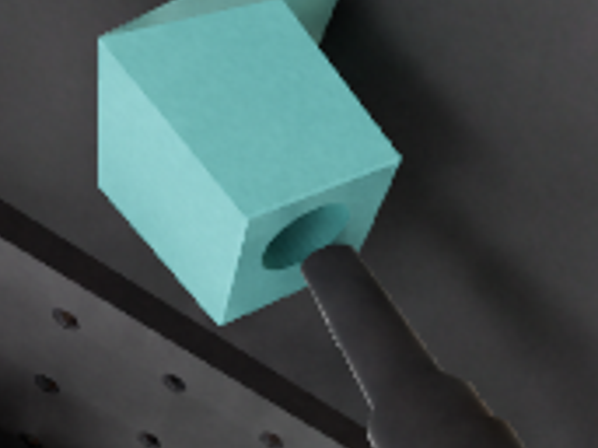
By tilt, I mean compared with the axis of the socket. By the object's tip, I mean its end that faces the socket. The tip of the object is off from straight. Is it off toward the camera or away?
away

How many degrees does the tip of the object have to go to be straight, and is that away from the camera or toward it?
11°, toward the camera

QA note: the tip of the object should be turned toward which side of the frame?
Left
